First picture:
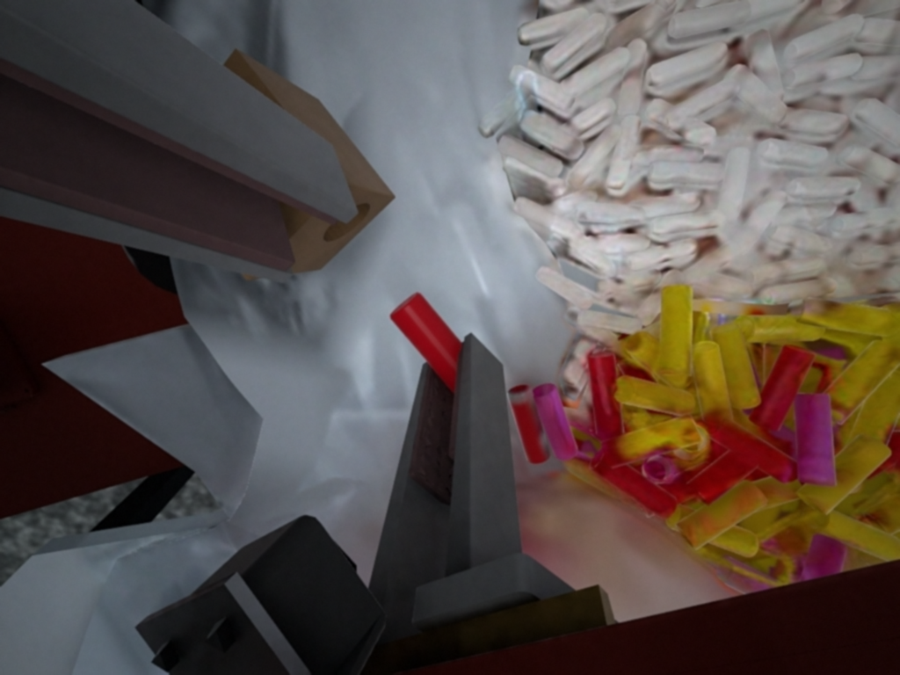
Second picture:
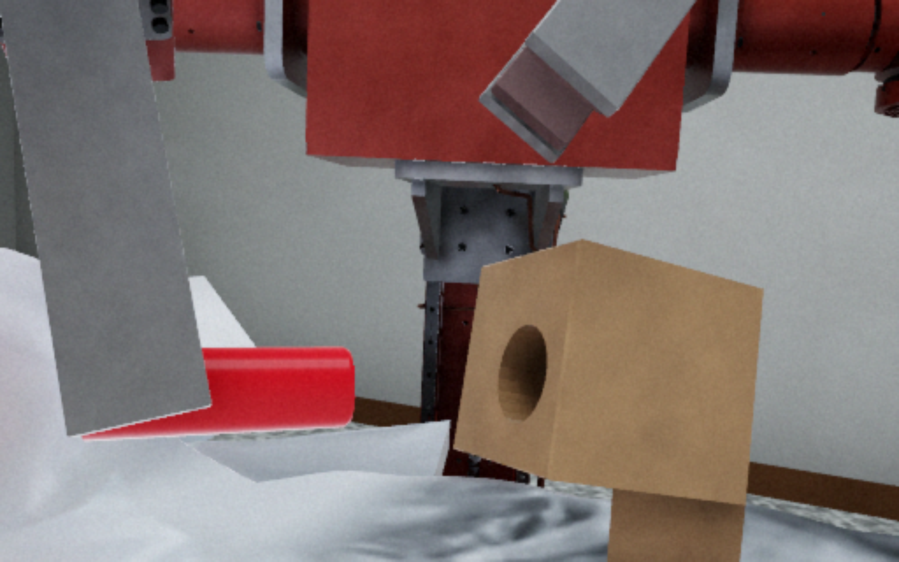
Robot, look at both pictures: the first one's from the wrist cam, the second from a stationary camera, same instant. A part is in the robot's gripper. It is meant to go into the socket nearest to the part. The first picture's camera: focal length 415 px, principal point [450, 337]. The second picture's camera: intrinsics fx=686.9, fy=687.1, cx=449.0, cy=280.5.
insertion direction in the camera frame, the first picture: [-0.62, -0.78, -0.05]
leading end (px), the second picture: [347, 386]
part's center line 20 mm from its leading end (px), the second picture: [236, 389]
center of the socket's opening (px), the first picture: [347, 222]
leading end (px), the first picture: [403, 303]
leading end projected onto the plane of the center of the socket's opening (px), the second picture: [503, 411]

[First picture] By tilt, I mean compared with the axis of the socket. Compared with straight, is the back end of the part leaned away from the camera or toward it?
Away from the camera
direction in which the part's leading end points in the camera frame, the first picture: [-0.62, -0.75, -0.24]
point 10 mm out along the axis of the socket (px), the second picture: [476, 364]
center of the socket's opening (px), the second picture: [521, 373]
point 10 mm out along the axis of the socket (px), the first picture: [365, 245]
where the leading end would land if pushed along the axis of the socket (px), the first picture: [347, 233]
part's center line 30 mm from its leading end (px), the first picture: [453, 362]

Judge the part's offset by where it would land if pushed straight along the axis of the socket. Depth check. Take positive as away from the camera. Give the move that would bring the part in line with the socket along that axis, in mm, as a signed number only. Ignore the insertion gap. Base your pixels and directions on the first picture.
-9.4

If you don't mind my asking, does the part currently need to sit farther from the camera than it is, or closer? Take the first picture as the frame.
closer

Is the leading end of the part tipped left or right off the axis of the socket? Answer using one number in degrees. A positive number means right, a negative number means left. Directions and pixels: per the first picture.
-1
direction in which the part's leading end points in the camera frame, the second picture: [0.94, 0.02, 0.34]

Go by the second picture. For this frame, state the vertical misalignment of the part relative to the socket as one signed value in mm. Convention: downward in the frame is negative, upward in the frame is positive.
-8.3 mm

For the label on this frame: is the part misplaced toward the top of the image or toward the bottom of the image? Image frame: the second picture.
Bottom
